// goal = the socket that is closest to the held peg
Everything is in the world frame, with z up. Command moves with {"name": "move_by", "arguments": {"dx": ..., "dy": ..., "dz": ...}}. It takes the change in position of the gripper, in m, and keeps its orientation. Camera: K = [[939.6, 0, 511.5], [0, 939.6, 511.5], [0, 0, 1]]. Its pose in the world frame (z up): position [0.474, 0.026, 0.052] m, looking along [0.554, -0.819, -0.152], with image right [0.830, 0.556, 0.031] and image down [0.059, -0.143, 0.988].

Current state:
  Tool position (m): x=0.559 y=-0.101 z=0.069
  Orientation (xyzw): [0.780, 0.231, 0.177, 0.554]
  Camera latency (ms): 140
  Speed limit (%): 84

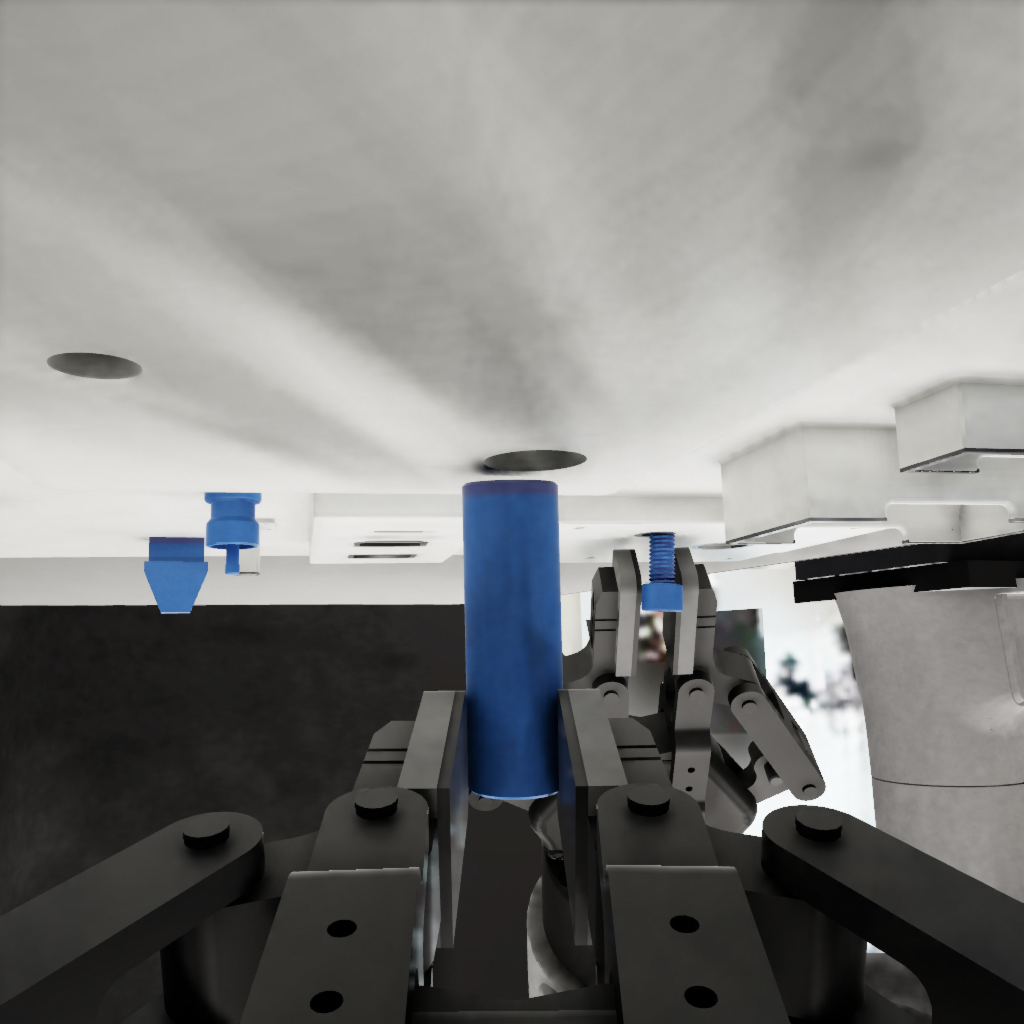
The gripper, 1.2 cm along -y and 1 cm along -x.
{"name": "move_by", "arguments": {"dx": -0.010, "dy": -0.012, "dz": 0.000}}
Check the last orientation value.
[0.780, 0.231, 0.177, 0.554]
